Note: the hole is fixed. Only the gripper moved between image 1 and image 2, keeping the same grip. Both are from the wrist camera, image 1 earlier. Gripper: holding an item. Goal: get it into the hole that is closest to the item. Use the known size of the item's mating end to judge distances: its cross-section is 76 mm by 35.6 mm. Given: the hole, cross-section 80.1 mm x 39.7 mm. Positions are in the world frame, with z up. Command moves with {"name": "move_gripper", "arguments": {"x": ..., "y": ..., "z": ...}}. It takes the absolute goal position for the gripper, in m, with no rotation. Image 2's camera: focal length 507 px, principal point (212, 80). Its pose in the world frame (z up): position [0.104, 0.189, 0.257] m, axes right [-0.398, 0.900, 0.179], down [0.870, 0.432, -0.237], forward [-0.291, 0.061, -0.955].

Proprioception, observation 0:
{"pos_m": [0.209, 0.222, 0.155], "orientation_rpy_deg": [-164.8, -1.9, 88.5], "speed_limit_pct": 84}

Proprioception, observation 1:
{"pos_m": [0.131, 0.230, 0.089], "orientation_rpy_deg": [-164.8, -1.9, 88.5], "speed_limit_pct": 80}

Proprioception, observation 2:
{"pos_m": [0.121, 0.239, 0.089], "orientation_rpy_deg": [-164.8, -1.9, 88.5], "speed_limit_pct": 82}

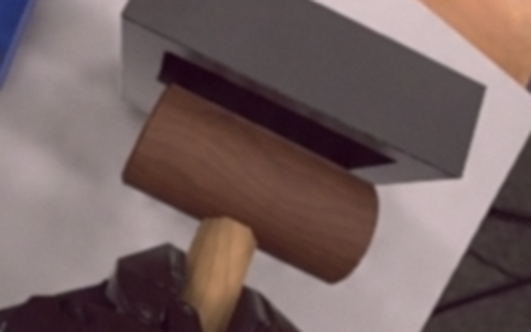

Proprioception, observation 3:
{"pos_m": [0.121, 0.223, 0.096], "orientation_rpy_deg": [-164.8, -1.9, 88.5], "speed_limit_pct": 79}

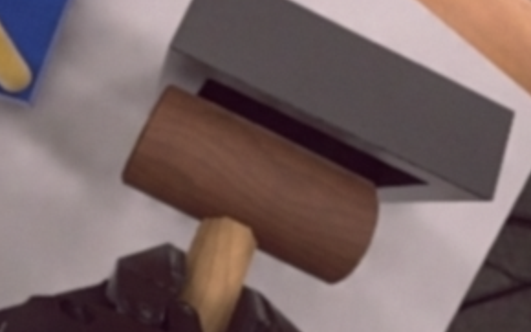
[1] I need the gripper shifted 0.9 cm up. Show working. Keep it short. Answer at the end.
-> Now at [0.121, 0.223, 0.096]
Move by [0.000, 0.000, 0.009]
x: 0.121 + 0.000 = 0.121
y: 0.223 + 0.000 = 0.223
z: 0.096 + 0.009 = 0.105
Answer: {"name": "move_gripper", "arguments": {"x": 0.121, "y": 0.223, "z": 0.105}}
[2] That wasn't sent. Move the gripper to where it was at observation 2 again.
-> {"name": "move_gripper", "arguments": {"x": 0.121, "y": 0.239, "z": 0.089}}
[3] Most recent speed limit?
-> 79%
